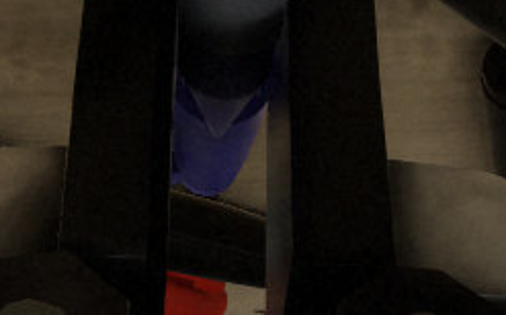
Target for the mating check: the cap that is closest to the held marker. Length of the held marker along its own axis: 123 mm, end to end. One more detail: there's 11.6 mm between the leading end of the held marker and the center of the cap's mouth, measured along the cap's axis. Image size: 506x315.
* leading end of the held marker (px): [217, 133]
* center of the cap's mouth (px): [222, 74]
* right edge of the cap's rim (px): [264, 75]
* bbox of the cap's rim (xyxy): [181, 34, 264, 114]
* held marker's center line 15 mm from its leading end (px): [223, 75]
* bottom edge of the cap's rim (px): [222, 114]
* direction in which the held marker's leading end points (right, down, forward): [-0.07, 0.50, 0.86]
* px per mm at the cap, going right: 8.9
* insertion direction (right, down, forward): [-0.08, 0.39, 0.92]
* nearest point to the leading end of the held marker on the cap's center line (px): [227, 43]
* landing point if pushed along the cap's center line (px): [212, 158]
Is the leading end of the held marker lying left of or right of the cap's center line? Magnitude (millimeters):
left, 1.0 mm
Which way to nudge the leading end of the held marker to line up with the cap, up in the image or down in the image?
up
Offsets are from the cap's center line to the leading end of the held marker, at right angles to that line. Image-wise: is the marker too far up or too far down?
Too far down
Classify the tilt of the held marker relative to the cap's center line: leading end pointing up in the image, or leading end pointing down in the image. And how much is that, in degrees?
down, 7.1 deg
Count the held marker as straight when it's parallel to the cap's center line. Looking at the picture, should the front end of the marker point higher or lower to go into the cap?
higher
